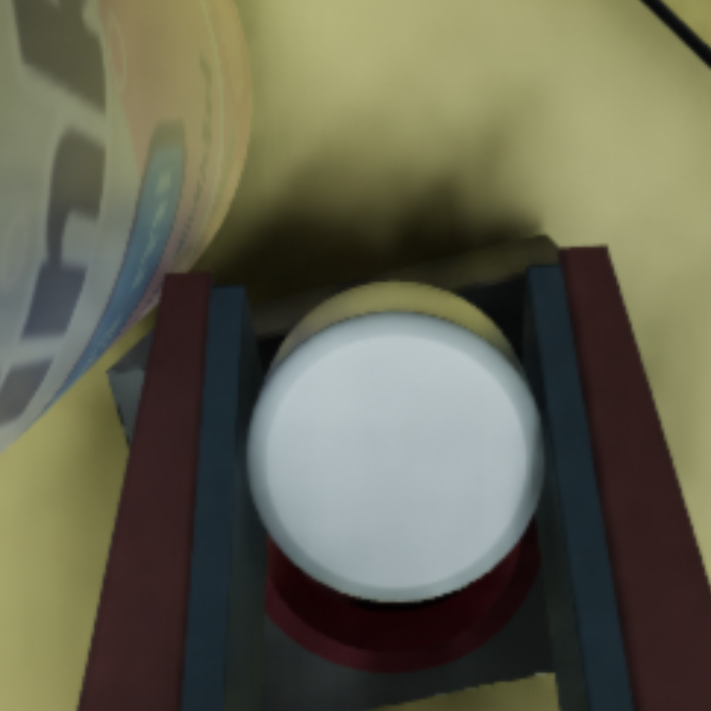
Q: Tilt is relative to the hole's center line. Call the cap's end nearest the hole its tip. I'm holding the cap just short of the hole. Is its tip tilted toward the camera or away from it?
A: Away from the camera.
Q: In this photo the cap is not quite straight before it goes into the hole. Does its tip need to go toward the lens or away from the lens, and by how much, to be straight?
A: Toward the lens, 2°
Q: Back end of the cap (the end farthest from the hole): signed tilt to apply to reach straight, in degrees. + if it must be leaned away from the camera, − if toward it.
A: 2°
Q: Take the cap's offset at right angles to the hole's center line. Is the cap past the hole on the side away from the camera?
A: No
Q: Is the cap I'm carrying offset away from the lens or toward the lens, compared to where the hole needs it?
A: It's offset toward the lens.
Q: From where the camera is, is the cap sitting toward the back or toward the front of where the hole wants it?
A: front
